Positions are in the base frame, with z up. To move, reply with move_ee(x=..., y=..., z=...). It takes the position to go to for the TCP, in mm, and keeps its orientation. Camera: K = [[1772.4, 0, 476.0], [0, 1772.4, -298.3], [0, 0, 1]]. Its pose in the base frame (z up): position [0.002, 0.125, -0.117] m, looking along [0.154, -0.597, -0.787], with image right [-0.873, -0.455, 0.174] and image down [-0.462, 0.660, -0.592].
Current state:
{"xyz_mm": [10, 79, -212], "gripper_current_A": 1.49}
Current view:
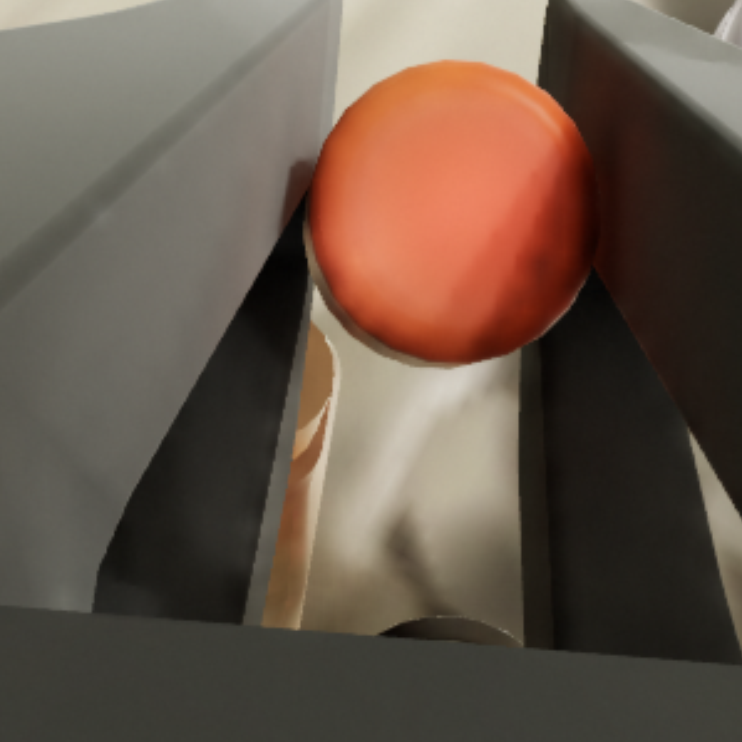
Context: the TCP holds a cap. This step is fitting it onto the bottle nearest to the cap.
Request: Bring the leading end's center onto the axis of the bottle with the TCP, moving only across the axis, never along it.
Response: move_ee(x=17, y=74, z=-212)
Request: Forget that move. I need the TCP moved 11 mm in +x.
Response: move_ee(x=21, y=79, z=-212)
